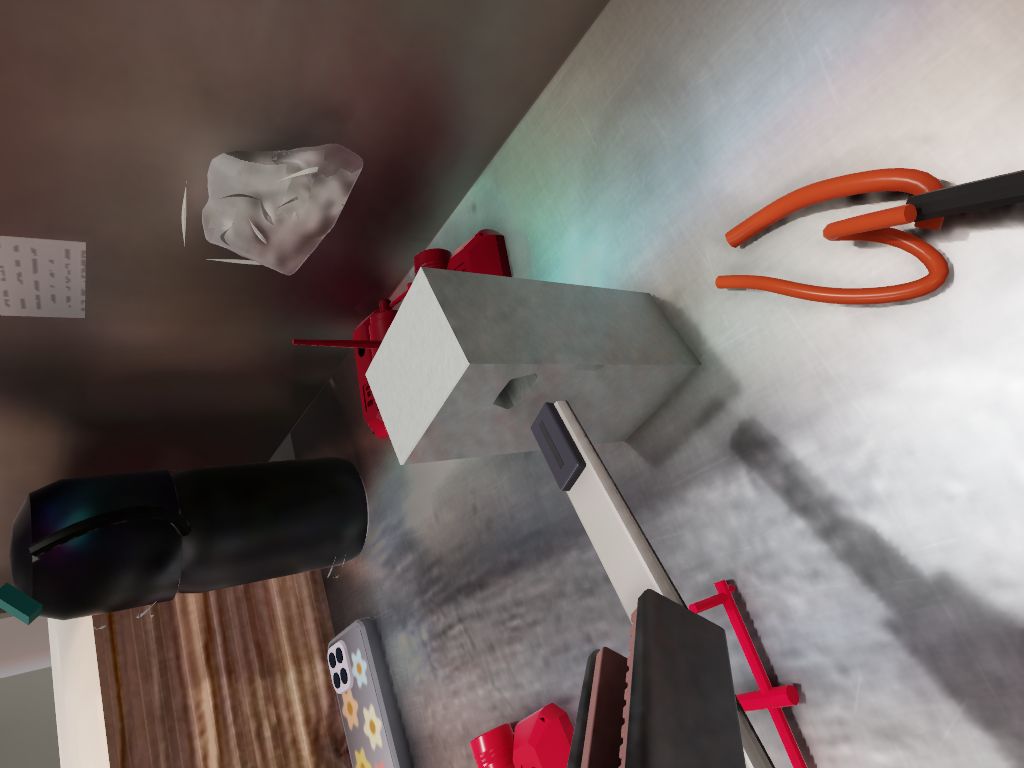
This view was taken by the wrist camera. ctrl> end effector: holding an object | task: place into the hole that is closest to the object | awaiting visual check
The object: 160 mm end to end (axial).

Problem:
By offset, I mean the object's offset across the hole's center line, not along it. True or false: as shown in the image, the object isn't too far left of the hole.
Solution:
True
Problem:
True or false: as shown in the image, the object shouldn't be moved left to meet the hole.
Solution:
False
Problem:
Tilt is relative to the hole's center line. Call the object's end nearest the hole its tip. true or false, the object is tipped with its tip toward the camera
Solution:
false
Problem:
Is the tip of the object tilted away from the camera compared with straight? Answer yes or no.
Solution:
yes
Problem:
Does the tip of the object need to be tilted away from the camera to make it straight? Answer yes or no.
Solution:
no
